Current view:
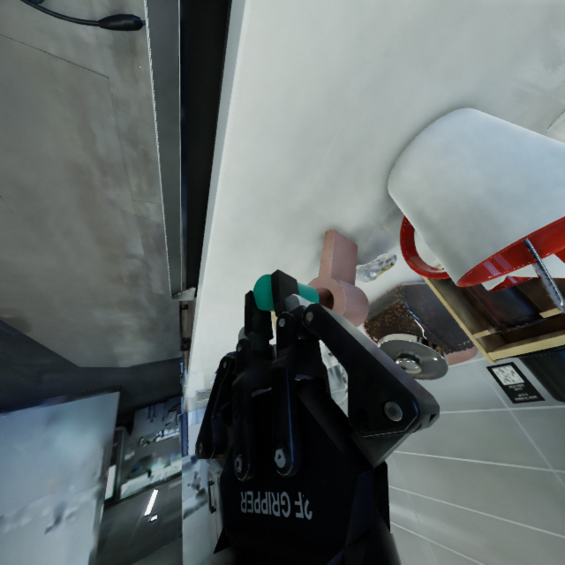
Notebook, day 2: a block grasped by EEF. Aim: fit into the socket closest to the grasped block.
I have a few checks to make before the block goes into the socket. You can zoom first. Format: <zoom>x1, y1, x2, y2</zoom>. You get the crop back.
<zoom>250, 220, 370, 340</zoom>
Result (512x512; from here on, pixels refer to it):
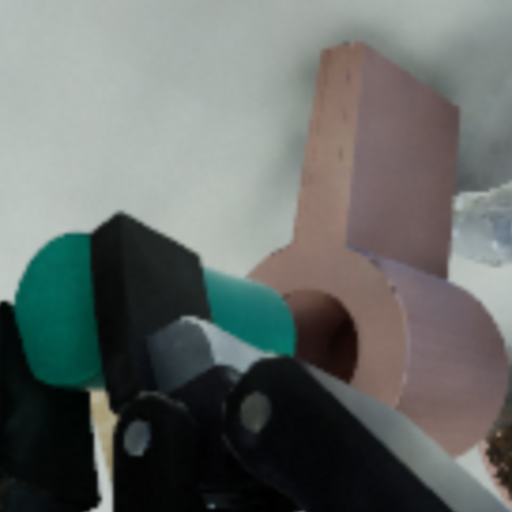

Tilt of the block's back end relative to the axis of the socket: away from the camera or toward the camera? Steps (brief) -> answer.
Leading end at (243, 340)
50 mm back along its center line: (104, 315)
If it were straight, that would be at (82, 311)
The difference has a component of 20.3 px toward the camera
At about 3.4 px/mm, that's 20.3 / 3.4 = 6.0 mm
Its back end leans asin(6.0 / 50) = 7° that way, so its leading end points away from the camera
Answer: toward

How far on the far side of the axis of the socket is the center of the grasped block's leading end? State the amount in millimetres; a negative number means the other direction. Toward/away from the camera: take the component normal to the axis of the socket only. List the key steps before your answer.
Leading end at (243, 340), socket at (303, 349)
Gap along the axis ≈ 25.1 mm
Pushed straight in, it lands at (304, 351)
Its miss has a component of 1.2 px toward the camera
Scale that way ≈ 3.28 px/mm
Offset = 1.2 / 3.28 = 0.4 mm
Answer: -0.4

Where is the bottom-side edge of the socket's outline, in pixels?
(293, 411)

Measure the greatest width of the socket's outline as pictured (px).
124

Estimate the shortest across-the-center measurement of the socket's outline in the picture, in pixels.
104

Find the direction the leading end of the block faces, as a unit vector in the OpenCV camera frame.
[0.62, 0.16, 0.76]

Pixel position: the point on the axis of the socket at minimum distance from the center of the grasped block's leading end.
(242, 338)
